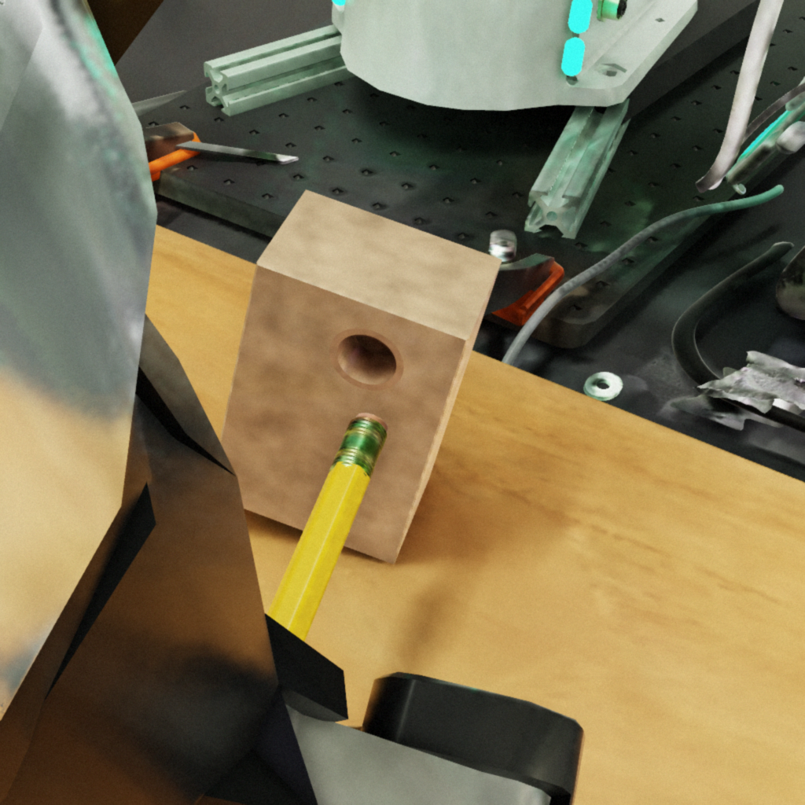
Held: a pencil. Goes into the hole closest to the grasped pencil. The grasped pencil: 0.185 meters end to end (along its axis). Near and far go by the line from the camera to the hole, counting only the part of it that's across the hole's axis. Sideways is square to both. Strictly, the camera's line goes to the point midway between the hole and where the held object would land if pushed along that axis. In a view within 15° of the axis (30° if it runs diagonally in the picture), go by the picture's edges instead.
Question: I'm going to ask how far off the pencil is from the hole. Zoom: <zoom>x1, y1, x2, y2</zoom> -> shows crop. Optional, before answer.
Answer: <zoom>280, 280, 540, 540</zoom>
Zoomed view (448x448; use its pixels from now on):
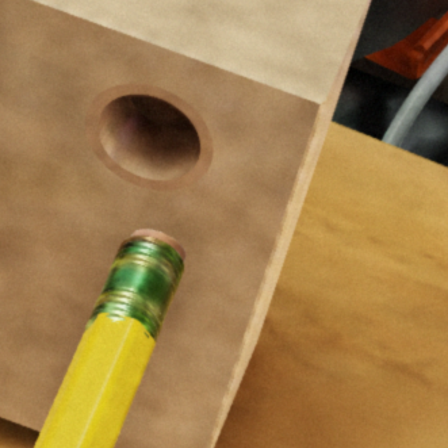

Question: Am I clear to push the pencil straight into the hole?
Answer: Not yet. Tilt the pencil's tail end 2 deg left and 4 deg towards the camera, pivoting on its leading end. Move the pencil 7.3 mm left and 5.6 mm towards the camera. Then push it straight in.

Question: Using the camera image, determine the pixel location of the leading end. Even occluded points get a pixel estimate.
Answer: x=160, y=241

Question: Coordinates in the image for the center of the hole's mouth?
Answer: x=148, y=137

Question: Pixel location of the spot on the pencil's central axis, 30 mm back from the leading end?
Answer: x=92, y=403

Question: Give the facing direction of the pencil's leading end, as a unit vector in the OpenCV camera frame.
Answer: [0.26, -0.64, 0.73]

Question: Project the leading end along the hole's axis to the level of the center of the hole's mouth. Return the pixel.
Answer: x=183, y=192

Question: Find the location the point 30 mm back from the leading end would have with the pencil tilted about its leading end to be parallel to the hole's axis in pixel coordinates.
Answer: x=90, y=388

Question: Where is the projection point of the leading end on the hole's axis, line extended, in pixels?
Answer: x=124, y=185
